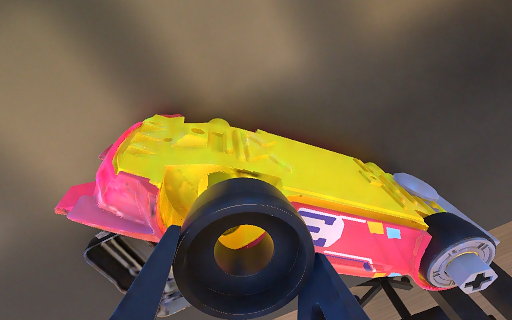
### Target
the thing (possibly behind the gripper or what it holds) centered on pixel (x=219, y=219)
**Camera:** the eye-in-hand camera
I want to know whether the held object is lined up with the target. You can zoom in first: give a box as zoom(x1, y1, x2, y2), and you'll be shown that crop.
zoom(170, 130, 360, 320)
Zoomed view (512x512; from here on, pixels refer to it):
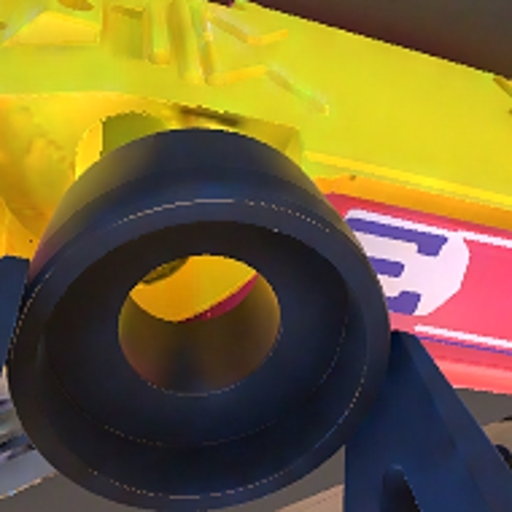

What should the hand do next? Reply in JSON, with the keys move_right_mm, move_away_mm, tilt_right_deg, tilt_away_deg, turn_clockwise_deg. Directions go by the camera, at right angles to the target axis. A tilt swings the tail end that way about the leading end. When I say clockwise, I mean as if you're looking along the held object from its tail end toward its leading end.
{"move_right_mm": -8.6, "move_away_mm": 0.1, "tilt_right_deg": 0, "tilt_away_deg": 9, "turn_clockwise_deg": 0}
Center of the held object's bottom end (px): [191, 261]
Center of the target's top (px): [134, 241]
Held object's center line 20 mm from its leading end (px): [203, 351]
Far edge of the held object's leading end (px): [198, 379]
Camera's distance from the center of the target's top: 11.3 cm
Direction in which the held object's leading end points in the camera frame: [-0.13, -0.32, 0.94]
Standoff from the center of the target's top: 5.9 mm
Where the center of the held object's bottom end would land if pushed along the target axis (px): [188, 235]
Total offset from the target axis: 8.6 mm
